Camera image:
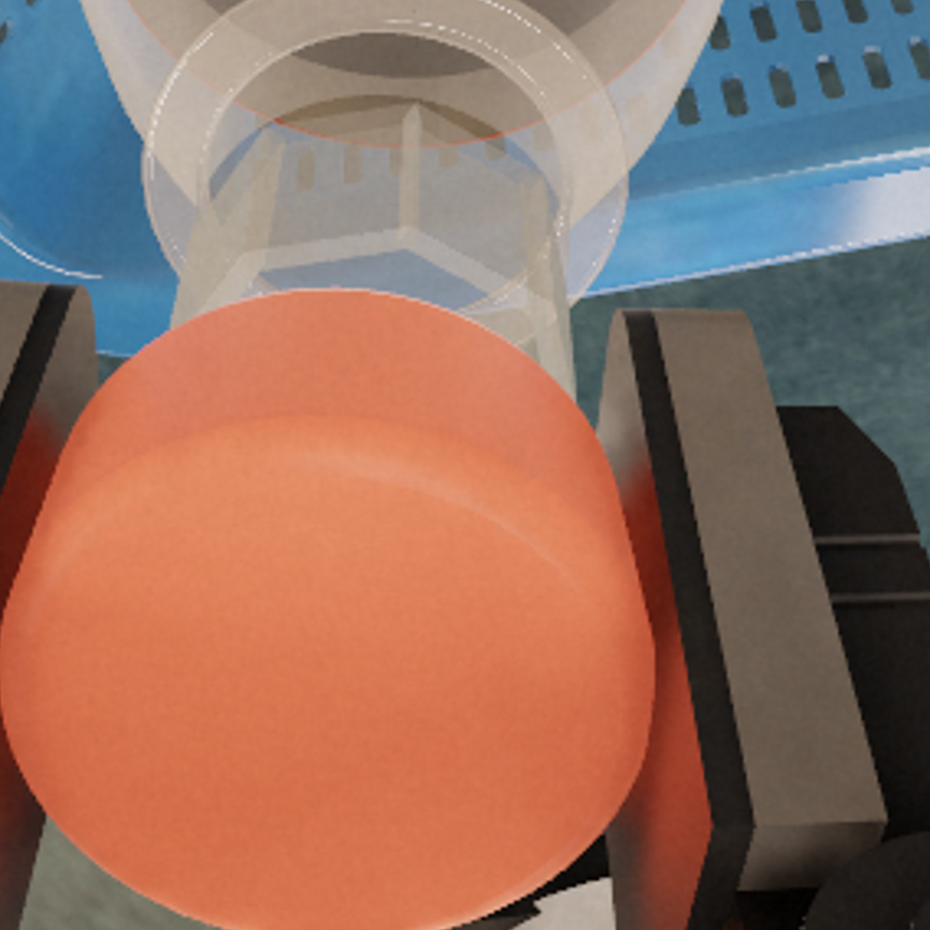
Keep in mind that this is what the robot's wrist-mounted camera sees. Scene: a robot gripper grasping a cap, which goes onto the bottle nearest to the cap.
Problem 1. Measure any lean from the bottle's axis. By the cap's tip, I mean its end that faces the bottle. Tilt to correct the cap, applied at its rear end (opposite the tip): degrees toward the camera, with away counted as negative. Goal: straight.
-14.3°

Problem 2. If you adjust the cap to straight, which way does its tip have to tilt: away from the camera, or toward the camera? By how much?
Toward the camera, 14.3 degrees

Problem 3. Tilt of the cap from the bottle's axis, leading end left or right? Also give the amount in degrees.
left, 0.7°

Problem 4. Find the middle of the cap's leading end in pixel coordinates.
[335, 534]

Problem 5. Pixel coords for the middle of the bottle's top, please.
[372, 395]

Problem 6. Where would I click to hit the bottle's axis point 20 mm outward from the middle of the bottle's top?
[357, 663]

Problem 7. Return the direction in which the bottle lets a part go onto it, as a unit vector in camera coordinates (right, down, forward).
[0.02, -0.48, 0.88]

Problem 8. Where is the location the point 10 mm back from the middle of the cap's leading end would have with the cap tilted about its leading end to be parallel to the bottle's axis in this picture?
[324, 682]

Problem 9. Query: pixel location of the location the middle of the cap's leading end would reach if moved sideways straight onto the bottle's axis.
[364, 536]
